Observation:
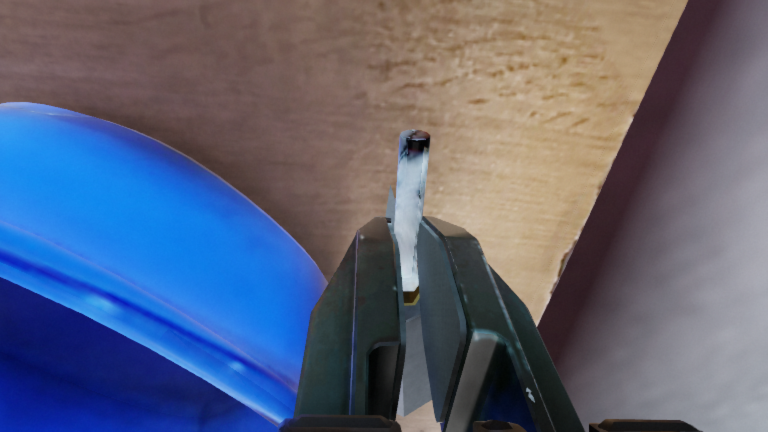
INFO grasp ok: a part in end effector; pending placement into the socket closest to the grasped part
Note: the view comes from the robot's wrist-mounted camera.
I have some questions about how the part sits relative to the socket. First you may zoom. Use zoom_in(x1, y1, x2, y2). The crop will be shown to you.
zoom_in(300, 140, 500, 340)
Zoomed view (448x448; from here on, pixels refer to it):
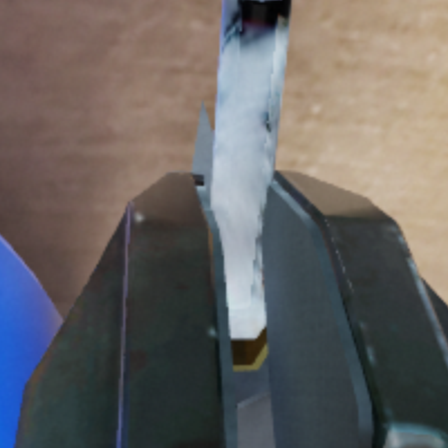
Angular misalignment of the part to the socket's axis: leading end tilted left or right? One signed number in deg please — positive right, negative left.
-5
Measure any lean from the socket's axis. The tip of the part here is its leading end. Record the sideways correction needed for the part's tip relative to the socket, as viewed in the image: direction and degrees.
Right, 5°
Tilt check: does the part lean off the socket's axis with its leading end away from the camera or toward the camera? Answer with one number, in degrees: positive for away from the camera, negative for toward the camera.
1
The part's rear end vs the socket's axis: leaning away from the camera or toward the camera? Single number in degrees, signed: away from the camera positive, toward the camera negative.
-1
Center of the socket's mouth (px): [220, 330]
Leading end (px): [231, 314]
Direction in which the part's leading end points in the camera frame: [-0.04, 0.85, 0.53]
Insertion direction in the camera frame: [0.04, 0.86, 0.51]
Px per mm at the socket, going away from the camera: 4.9
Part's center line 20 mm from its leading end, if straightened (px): [228, 190]
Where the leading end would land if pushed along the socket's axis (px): [231, 328]
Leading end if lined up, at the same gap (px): [219, 316]
